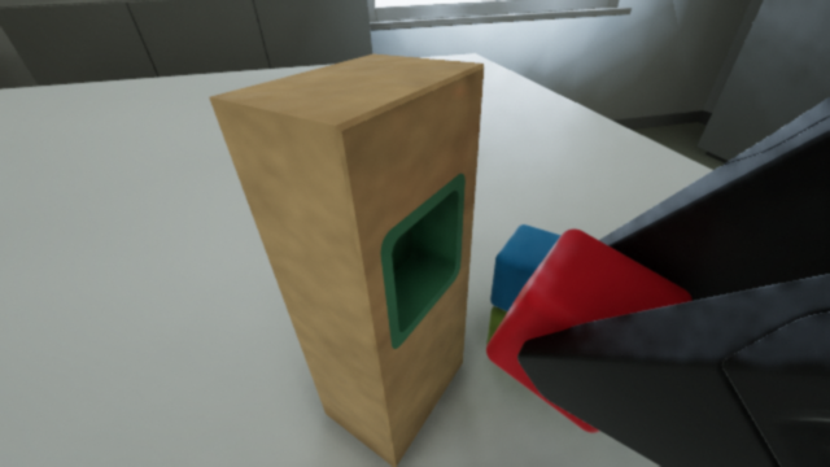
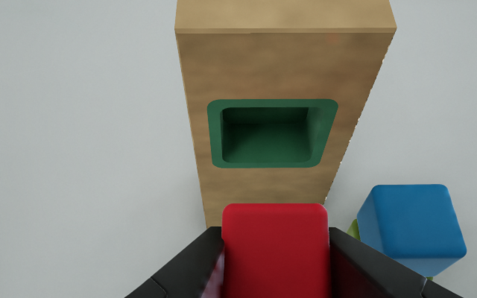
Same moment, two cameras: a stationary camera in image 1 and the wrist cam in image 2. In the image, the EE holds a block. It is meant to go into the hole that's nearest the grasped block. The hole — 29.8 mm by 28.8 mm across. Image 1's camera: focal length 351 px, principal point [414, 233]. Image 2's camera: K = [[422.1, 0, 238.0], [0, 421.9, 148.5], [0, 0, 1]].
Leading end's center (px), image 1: [524, 289]
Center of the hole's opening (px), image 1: [429, 260]
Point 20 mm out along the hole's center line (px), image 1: [503, 291]
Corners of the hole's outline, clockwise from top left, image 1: [390, 244], [459, 186], [455, 271], [399, 337]
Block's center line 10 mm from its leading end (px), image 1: [566, 317]
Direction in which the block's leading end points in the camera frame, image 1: [-0.79, -0.53, 0.29]
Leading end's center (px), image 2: [272, 208]
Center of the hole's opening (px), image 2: [269, 137]
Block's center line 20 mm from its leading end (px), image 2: [273, 288]
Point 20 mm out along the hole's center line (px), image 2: [272, 198]
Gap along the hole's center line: 24.6 mm
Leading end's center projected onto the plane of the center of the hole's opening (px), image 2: [267, 131]
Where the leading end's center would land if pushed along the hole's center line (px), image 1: [428, 251]

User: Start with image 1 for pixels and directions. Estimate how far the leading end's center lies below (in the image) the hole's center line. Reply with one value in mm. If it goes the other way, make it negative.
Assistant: -2.0

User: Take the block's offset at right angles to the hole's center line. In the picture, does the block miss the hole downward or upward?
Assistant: It misses upward in the picture.

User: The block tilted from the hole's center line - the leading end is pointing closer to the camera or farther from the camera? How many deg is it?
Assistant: Closer, 11.6°

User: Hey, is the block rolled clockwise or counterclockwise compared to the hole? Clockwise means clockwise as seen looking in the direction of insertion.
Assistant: Counterclockwise

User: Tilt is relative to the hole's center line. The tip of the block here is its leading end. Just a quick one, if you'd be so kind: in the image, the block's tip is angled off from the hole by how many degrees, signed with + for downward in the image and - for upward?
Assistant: -12.3°

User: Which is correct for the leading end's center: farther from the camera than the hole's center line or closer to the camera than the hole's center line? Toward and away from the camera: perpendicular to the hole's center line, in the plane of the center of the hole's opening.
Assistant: Closer

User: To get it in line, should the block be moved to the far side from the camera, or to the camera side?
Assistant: To the far side from the camera, 2.8 mm.
